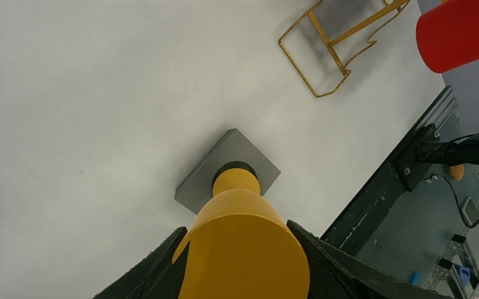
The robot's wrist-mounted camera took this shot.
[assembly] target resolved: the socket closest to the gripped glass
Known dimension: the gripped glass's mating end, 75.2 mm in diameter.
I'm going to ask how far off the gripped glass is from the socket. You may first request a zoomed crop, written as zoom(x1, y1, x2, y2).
zoom(140, 29, 410, 299)
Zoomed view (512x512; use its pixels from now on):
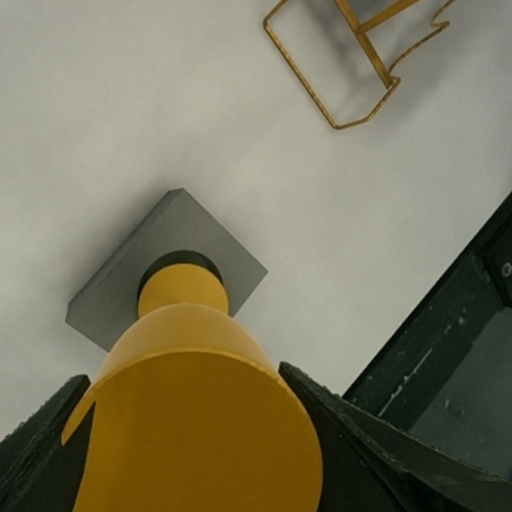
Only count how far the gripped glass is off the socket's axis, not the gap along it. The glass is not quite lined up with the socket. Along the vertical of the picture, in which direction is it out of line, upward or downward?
Downward
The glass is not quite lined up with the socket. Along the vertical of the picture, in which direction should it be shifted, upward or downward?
Upward
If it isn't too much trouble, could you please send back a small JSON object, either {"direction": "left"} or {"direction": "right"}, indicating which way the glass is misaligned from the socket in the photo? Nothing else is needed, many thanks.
{"direction": "left"}
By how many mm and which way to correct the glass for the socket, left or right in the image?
3.4 mm right
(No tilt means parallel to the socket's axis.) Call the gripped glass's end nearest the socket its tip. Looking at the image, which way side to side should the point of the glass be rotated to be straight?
Left
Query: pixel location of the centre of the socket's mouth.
(182, 294)
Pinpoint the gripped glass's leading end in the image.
(183, 307)
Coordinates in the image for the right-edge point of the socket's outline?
(223, 290)
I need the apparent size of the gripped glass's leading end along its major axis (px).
90 px
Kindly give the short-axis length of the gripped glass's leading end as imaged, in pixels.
87 px
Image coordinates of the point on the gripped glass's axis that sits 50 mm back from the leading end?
(184, 331)
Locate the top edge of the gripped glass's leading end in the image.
(183, 263)
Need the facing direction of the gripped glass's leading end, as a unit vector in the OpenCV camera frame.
[-0.03, -0.06, 1.00]
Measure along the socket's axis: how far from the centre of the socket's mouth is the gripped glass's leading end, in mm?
Can't tell exactly from this far: probably 8 to 36 mm. A closer look would settle it.
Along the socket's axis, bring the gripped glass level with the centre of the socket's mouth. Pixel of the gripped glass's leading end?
(178, 302)
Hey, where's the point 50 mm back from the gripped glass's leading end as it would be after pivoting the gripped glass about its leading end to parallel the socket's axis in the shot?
(205, 330)
